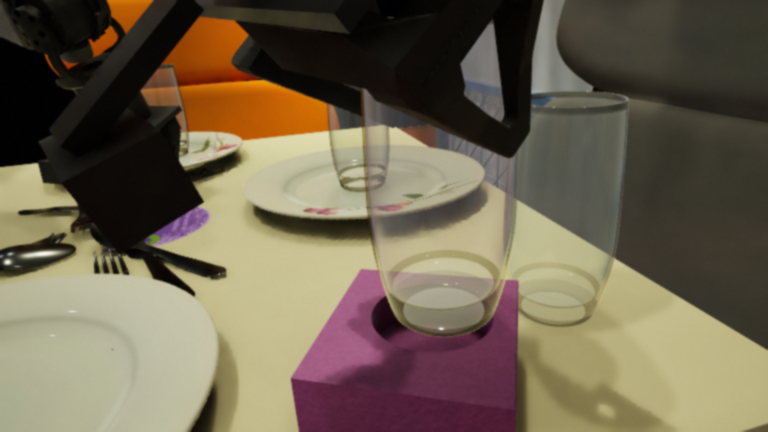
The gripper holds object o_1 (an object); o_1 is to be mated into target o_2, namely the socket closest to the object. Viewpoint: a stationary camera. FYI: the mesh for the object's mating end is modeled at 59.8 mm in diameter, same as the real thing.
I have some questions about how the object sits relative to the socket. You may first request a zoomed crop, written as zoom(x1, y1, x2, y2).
zoom(200, 0, 580, 380)
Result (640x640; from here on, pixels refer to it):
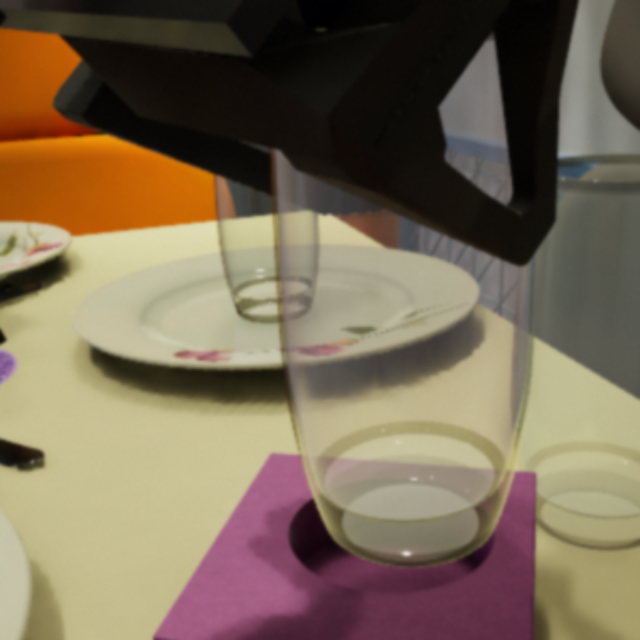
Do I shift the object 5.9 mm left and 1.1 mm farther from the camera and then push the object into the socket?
Yes. It's already straight, so go ahead.
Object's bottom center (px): (409, 519)
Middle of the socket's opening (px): (390, 528)
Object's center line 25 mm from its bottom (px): (407, 445)
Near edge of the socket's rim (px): (390, 592)
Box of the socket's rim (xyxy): [288, 478, 494, 592]
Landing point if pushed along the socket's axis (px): (410, 530)
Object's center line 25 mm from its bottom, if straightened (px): (408, 444)
